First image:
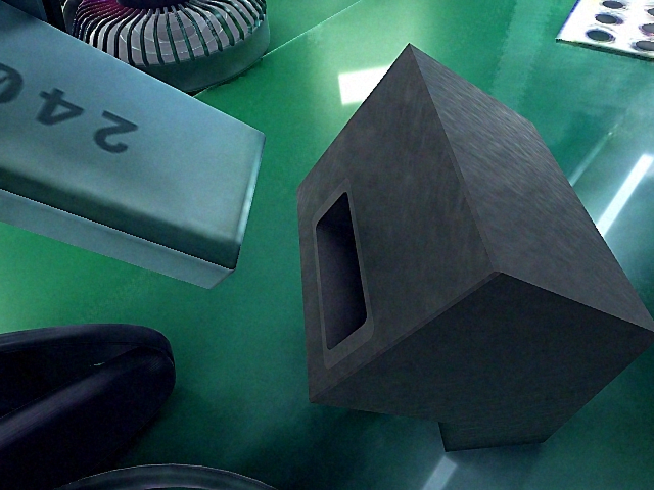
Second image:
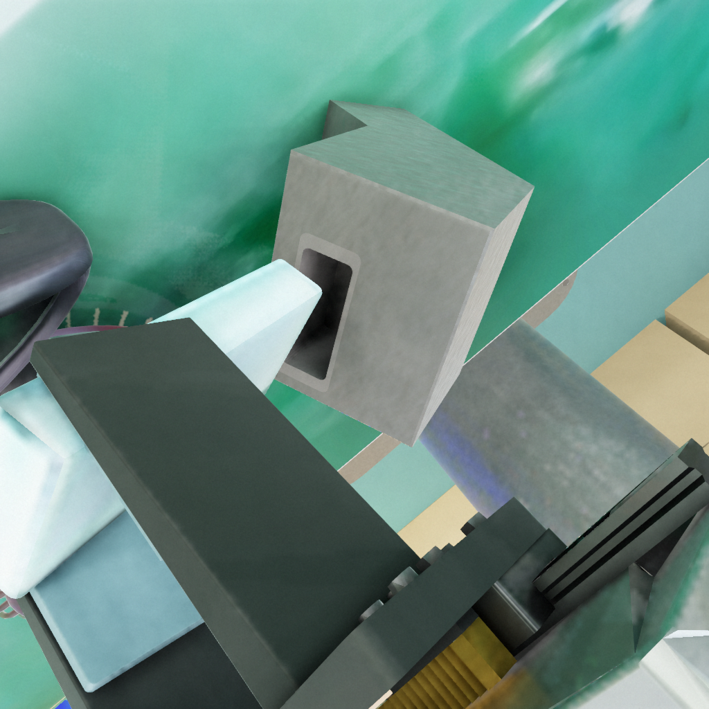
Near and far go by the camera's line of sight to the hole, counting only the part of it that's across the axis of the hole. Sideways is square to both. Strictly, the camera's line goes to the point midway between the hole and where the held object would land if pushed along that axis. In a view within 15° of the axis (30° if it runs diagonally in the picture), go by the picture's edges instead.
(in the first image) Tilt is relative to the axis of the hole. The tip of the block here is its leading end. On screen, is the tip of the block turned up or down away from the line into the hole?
down

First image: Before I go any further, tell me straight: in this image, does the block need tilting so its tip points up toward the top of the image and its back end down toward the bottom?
Yes

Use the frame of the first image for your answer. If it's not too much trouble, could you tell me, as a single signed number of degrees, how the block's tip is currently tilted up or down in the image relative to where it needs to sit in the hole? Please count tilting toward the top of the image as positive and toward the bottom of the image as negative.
-3°

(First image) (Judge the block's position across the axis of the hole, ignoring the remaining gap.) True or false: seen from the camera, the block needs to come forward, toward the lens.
True

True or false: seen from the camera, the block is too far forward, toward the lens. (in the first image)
False

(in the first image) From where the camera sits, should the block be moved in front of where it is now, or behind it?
in front

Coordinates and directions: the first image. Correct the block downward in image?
Yes

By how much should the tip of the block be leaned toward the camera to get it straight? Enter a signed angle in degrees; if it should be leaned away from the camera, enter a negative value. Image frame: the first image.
-2°
